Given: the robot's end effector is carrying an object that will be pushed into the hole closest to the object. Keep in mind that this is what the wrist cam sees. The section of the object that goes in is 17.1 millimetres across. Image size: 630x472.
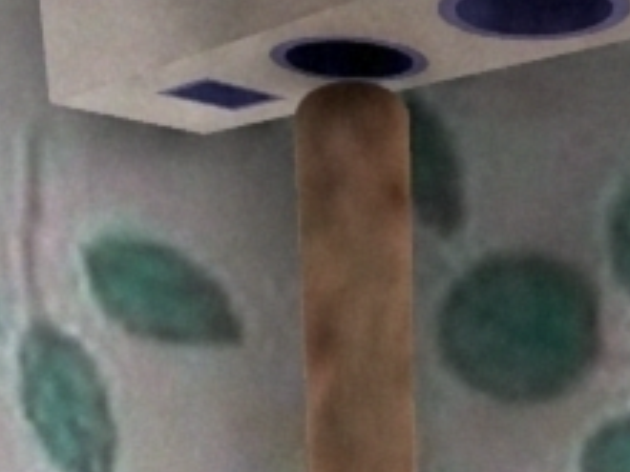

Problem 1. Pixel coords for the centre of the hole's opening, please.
(349, 60)
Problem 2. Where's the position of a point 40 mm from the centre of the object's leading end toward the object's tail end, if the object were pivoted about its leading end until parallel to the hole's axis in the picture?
(345, 376)
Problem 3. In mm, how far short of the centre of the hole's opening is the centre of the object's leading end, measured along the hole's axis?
2 mm
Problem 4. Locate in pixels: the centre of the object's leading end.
(350, 88)
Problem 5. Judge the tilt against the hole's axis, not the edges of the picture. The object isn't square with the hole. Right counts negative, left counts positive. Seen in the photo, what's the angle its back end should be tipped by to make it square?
3°
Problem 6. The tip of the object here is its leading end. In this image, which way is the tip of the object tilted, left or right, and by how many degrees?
Left, 3 degrees
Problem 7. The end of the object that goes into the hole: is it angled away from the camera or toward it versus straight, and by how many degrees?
Away from the camera, 8°
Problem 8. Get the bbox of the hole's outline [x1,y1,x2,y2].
[284, 40, 413, 78]
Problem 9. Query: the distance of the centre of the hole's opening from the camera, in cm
14.8 cm
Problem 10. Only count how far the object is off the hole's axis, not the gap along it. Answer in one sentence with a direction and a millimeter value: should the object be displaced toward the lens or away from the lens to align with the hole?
It should be displaced 6 mm toward the lens.
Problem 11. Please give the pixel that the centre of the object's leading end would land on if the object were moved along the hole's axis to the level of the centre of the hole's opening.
(350, 71)
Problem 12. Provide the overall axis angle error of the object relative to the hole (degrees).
9°
